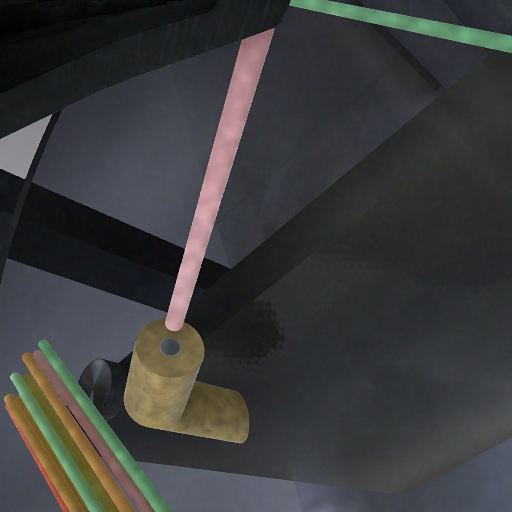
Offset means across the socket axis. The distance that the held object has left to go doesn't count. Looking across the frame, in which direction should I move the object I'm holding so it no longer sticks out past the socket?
To the right.

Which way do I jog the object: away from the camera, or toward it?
toward

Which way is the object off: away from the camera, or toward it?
away
